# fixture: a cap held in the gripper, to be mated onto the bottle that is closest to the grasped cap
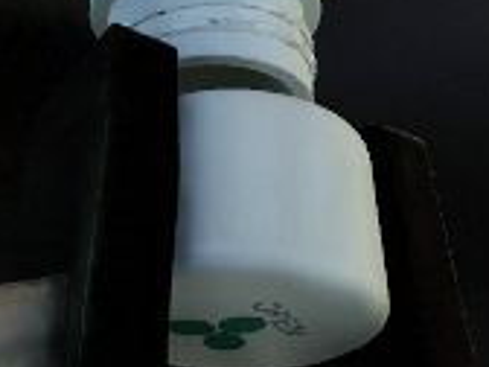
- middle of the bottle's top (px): x=208, y=112
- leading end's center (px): x=233, y=158
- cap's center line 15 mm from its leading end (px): x=234, y=300
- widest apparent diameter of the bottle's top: 212 px
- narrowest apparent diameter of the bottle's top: 103 px
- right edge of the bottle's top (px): x=314, y=107
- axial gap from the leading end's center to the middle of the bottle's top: 5.9 mm
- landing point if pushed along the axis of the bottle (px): x=230, y=110
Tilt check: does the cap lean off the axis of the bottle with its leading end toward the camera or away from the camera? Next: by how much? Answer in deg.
away, 4 degrees
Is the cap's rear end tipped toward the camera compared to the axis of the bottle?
yes
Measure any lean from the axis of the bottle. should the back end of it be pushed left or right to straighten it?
right
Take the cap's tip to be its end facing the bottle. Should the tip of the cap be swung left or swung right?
It should be swung left.
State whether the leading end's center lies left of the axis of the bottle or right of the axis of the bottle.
right
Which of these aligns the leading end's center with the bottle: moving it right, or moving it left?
left
